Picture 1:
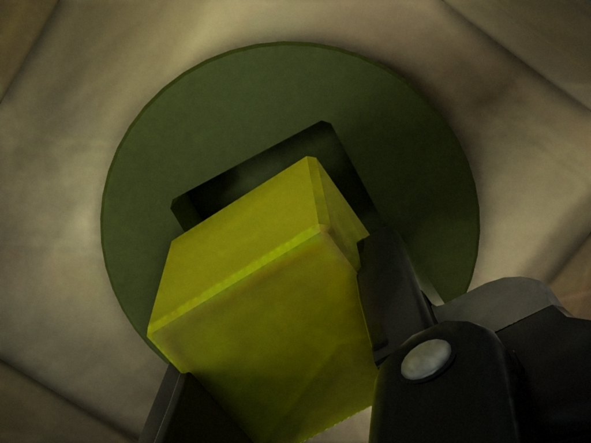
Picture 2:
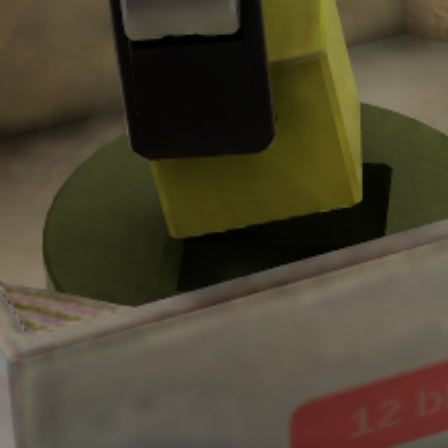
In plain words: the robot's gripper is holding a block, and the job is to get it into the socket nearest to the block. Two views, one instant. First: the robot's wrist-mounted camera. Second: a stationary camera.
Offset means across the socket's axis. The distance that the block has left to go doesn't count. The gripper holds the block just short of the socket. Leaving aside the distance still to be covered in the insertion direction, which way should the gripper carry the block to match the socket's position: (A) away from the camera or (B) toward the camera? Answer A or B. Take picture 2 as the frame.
B
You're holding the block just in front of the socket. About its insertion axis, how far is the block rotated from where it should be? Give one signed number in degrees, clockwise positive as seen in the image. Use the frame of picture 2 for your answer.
-5°
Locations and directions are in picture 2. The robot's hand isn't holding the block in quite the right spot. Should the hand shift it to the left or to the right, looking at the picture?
It should shift it to the right.
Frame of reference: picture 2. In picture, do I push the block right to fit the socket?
Yes
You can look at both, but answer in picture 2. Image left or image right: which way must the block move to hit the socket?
Image right
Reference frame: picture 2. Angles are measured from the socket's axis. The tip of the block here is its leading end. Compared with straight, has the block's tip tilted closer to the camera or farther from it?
Closer to the camera.
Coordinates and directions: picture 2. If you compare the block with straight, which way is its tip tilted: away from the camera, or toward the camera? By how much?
Toward the camera, 4 degrees
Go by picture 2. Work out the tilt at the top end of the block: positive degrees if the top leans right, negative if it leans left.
-11°
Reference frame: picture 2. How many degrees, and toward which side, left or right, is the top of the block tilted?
11 degrees, left
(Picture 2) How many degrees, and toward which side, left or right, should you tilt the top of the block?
11 degrees, right
